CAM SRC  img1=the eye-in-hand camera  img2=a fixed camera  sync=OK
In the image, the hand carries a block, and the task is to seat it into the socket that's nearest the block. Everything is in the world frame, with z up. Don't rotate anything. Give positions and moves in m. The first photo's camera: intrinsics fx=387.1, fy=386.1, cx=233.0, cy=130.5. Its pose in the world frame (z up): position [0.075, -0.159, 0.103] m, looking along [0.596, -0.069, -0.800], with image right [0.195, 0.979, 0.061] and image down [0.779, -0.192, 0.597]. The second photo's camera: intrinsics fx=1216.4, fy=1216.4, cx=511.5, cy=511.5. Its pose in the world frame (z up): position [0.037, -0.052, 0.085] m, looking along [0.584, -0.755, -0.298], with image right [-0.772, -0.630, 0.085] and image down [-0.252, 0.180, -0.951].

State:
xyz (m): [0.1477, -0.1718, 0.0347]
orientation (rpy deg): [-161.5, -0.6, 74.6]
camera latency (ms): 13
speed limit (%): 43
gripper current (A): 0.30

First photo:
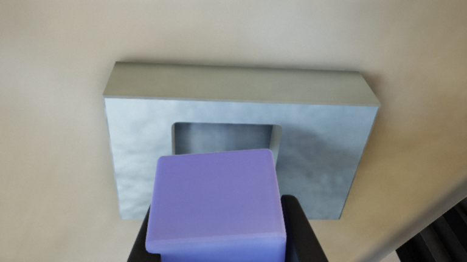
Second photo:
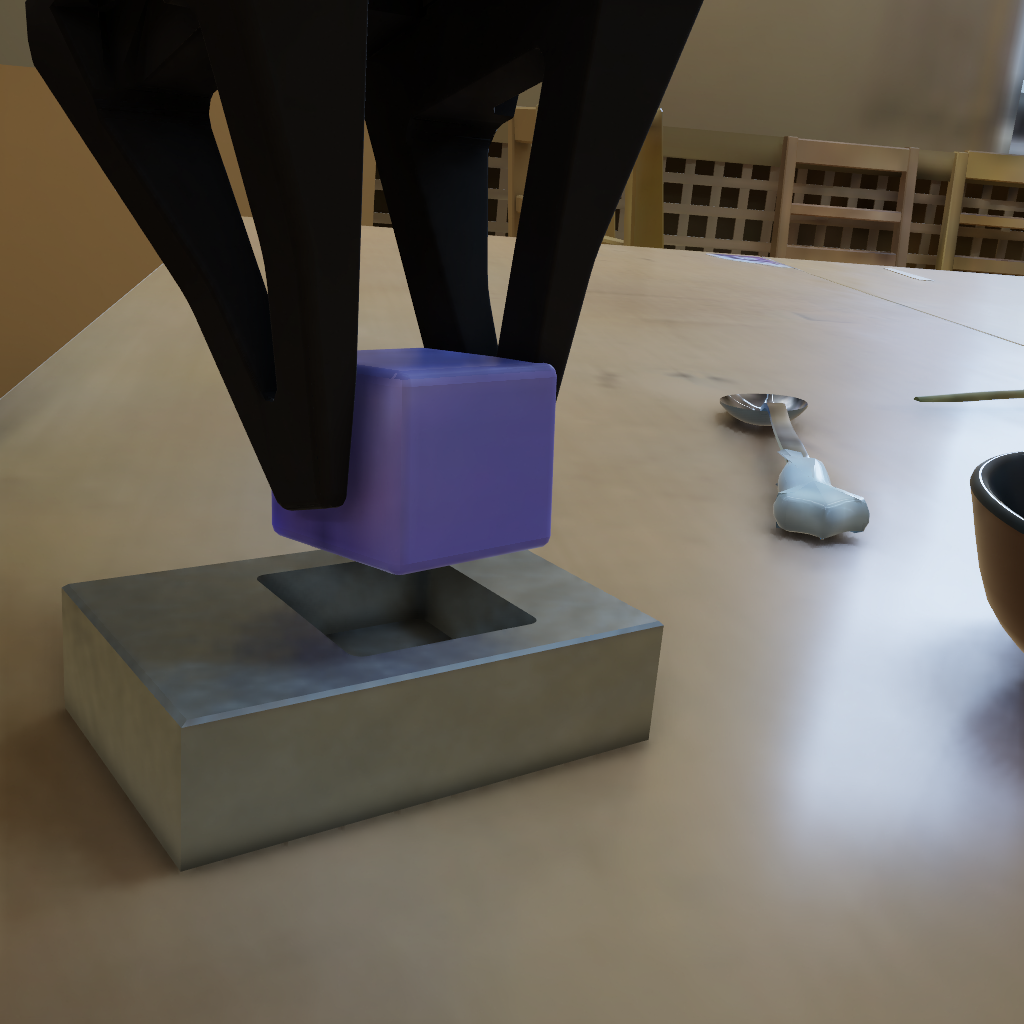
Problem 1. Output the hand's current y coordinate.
-0.1718

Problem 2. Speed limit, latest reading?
43%
